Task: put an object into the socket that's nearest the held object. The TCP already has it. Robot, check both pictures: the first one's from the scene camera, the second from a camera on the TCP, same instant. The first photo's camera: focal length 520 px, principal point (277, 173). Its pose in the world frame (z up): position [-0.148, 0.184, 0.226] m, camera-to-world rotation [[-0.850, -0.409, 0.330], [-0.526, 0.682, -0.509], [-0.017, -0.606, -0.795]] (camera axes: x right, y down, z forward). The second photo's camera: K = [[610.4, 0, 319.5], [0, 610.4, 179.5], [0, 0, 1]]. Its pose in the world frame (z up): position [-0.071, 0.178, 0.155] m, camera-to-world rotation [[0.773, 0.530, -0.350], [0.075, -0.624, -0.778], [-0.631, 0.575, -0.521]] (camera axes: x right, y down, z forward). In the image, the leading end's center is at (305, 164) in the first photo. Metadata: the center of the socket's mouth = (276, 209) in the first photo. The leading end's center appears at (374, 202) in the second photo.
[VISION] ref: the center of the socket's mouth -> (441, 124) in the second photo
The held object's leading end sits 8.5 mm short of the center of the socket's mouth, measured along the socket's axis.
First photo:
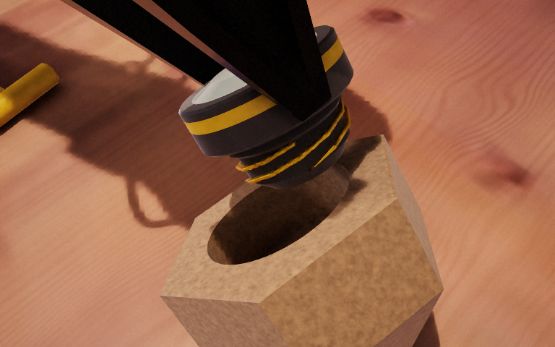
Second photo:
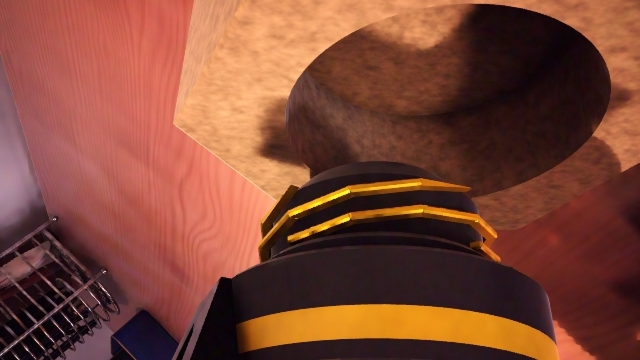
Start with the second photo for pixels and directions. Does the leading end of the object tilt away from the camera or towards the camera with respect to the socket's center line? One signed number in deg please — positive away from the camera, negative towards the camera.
-0.7
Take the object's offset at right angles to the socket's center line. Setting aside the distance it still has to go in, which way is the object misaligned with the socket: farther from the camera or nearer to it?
Farther
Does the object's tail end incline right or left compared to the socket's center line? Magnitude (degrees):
1.1 degrees left
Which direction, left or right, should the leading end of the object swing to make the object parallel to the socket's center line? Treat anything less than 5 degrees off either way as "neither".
neither
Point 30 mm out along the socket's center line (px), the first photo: (229, 133)
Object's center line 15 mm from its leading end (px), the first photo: (284, 124)
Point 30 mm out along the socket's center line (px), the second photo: (461, 293)
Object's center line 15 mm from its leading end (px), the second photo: (376, 282)
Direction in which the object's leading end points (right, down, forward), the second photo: [0.03, -0.86, 0.51]
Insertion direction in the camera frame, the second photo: [0.01, -0.85, 0.53]
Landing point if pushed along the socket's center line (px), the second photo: (372, 161)
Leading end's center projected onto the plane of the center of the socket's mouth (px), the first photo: (317, 185)
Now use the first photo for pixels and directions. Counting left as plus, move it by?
15.7 mm
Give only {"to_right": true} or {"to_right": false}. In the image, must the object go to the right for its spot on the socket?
{"to_right": false}
